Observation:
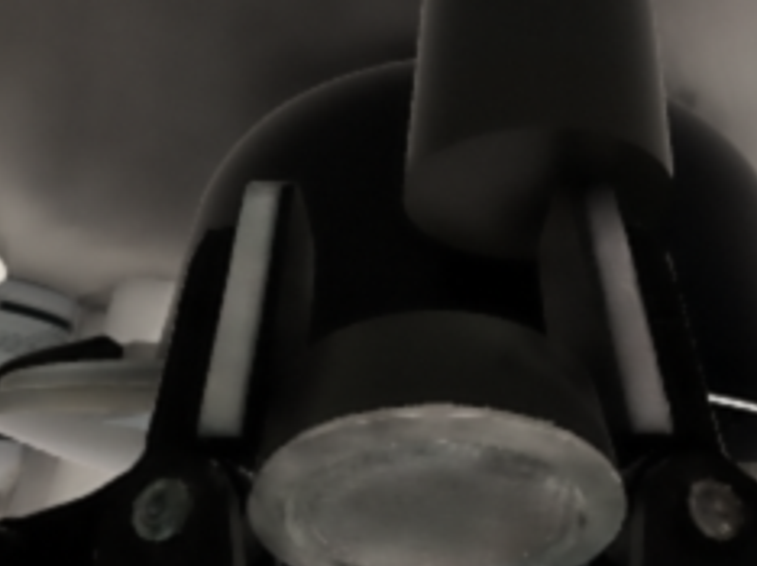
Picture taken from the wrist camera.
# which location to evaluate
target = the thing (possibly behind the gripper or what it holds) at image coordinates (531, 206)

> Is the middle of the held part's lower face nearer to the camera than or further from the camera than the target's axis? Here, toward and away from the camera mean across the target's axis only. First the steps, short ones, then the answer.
Leading end at x=433, y=425, target at x=531, y=206
Gap along the axis ≈ 34.7 mm
Pushed straight on, it lands at x=450, y=188
Its miss has a component of 15.9 px nearer to the camera
Scale that way ≈ 3.29 px/mm
Offset = 15.9 / 3.29 = 4.8 mm
Answer: nearer
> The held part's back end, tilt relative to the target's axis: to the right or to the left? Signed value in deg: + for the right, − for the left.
6
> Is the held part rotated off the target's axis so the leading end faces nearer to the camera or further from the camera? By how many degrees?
27° further
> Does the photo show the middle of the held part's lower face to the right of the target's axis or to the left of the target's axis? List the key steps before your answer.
Leading end at x=433, y=425, target at x=531, y=206
Gap along the axis ≈ 34.7 mm
Pushed straight on, it lands at x=450, y=188
Its miss has a component of 81.6 px to the left
Scale that way ≈ 6.58 px/mm
Offset = 81.6 / 6.58 = 12.4 mm
Answer: left
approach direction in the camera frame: [0.08, -0.92, 0.39]
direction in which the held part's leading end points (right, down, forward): [0.01, -0.64, 0.77]
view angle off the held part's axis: 55°
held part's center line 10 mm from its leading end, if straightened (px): x=427, y=511
